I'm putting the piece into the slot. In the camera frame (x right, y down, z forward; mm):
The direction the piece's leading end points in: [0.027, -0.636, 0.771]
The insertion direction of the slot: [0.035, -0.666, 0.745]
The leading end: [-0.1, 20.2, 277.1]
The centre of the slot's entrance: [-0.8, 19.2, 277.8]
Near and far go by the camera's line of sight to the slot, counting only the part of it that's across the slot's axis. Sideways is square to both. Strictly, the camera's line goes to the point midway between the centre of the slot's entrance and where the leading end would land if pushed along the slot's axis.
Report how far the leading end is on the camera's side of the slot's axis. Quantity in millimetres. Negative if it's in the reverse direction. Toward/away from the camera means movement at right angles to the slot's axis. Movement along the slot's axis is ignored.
-0.2
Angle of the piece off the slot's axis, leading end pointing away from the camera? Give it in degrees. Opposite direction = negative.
2.3
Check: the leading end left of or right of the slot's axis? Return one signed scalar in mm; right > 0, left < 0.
0.7
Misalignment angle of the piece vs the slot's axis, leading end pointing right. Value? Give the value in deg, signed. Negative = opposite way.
-0.3
